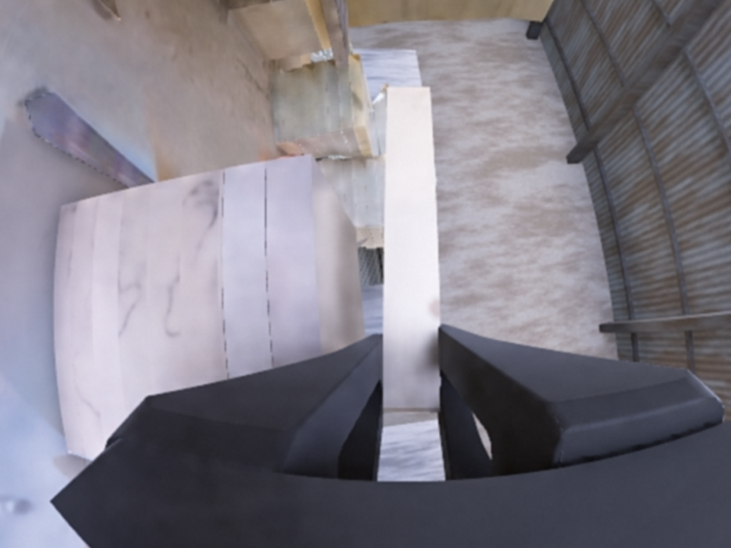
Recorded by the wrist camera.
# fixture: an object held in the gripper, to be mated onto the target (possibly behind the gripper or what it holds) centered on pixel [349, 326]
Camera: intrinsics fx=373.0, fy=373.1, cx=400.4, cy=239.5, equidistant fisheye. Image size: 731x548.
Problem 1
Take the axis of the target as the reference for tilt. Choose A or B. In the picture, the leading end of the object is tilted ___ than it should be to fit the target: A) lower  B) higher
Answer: B

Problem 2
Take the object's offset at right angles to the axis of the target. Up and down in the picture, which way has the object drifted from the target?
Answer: Up
